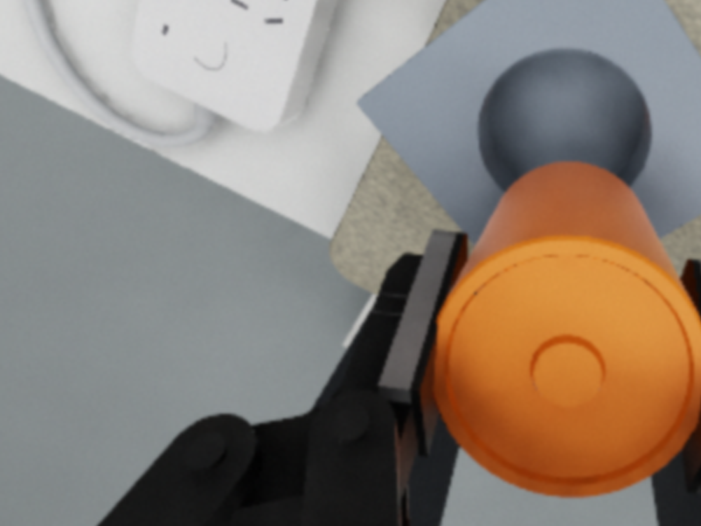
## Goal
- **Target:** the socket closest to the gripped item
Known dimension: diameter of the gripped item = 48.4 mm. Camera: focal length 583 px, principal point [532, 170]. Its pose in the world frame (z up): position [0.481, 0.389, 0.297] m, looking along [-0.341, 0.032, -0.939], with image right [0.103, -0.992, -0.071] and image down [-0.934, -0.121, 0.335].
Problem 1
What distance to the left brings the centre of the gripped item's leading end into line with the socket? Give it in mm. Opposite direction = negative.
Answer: 3.2
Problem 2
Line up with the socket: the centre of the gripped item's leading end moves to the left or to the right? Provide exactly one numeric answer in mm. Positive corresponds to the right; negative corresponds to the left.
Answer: -3.2
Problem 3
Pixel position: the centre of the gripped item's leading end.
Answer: [569, 239]
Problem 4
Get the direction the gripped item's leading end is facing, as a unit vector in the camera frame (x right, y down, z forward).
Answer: [0.06, -0.17, 0.98]
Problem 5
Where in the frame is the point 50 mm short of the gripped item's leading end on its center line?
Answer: [568, 303]
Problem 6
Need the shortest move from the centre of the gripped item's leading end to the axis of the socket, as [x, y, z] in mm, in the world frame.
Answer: [29.8, 5.6, 0.0]
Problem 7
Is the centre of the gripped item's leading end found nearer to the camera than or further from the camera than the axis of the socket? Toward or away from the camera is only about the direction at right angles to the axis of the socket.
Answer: further
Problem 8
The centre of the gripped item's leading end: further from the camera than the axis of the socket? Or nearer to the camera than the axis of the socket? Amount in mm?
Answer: further, 30.1 mm
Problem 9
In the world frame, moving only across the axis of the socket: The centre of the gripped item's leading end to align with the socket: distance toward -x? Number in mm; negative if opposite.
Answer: -29.8
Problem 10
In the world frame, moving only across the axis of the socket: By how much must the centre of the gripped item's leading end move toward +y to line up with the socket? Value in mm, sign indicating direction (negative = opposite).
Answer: 5.6
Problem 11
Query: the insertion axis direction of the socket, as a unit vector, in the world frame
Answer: [0.00, 0.00, -1.00]
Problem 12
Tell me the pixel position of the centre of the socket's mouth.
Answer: [563, 136]
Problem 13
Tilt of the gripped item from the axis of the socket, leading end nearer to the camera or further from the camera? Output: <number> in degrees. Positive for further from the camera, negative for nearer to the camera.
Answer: 10
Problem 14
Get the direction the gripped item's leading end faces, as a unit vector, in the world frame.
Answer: [-0.17, -0.01, -0.99]
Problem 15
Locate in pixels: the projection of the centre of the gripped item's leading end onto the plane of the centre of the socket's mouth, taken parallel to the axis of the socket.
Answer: [569, 227]
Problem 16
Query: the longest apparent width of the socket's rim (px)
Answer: 173 px
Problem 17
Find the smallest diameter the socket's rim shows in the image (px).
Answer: 164 px
